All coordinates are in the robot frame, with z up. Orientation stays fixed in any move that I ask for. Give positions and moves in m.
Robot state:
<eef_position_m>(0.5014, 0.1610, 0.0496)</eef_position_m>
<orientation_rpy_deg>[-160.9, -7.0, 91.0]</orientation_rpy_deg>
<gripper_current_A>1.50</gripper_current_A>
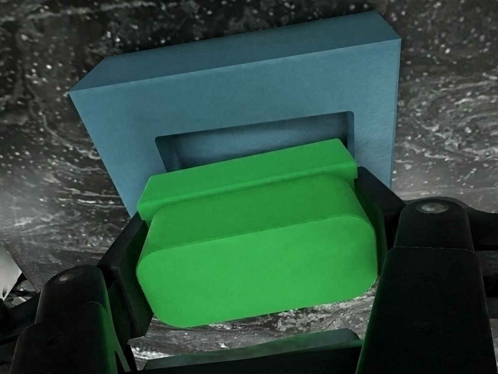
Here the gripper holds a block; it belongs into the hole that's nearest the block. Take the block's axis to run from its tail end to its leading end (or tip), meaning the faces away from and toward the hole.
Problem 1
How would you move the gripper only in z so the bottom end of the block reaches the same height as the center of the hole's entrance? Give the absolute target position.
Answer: (0.5014, 0.1610, 0.0387)

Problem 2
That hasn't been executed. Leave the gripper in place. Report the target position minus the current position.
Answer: (0.0000, 0.0000, 0.0000)
